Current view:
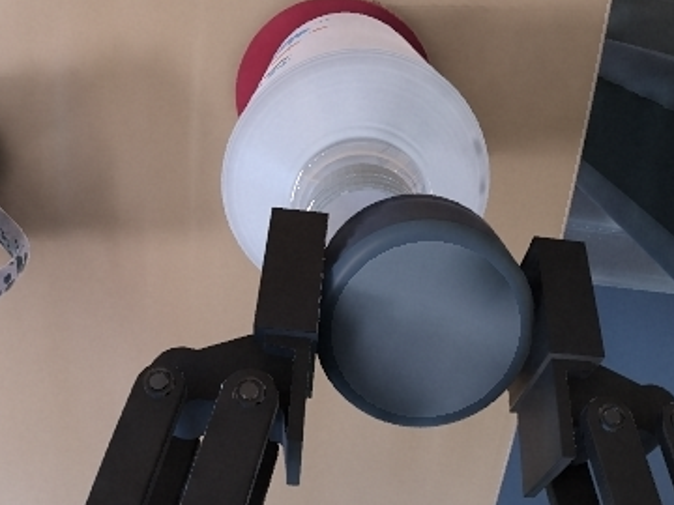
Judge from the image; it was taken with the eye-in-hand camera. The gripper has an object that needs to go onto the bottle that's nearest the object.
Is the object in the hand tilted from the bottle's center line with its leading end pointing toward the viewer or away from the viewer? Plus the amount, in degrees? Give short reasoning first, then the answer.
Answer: If it were straight, the object would be seen about 27° from end-on
It's seen about 20° from end-on
Its back end leans 27 - 20 = 7° toward the viewer, so its leading end points away from the viewer
Final answer: away, 7°

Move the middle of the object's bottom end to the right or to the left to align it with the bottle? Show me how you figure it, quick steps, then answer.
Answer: Leading end at (414, 290), bottle at (365, 244)
Gap along the axis ≈ 28.9 mm
Pushed straight on, it lands at (396, 224)
Its miss has a component of 34.7 px to the right
Scale that way ≈ 5.16 px/mm
Offset = 34.7 / 5.16 = 6.7 mm
Final answer: left
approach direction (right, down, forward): [-0.12, -0.47, 0.87]
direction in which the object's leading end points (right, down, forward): [-0.10, -0.36, 0.93]
